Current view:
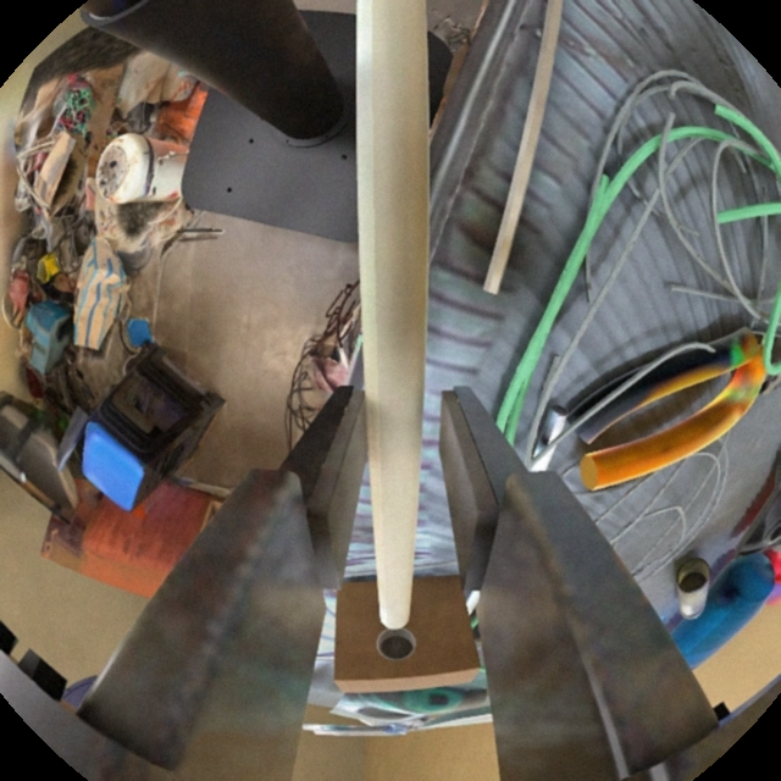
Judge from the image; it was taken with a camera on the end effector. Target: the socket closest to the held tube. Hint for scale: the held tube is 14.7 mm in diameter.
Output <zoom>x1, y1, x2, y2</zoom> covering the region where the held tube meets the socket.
<zoom>310, 570, 450, 710</zoom>
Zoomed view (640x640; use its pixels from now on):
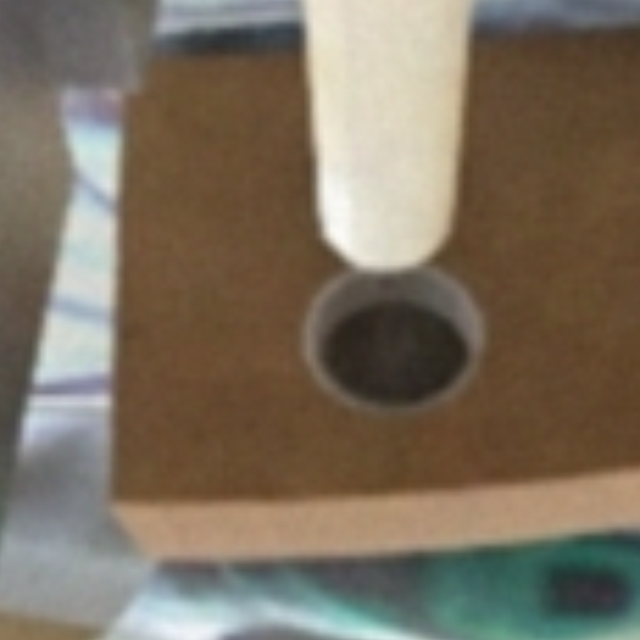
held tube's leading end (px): (386, 216)
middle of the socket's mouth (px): (393, 336)
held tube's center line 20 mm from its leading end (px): (386, 146)
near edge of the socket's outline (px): (396, 408)
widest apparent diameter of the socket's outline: 165 px
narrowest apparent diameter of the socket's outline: 139 px
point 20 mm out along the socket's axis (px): (391, 280)
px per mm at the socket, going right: 8.0
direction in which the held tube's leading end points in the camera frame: [0.01, 0.88, 0.48]
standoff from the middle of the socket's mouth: 26.6 mm
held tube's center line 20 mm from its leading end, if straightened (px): (383, 141)
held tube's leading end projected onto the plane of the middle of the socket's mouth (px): (389, 296)
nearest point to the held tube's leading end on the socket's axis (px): (390, 259)
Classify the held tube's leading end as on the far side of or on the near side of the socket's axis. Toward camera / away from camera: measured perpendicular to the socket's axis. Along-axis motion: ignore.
far side
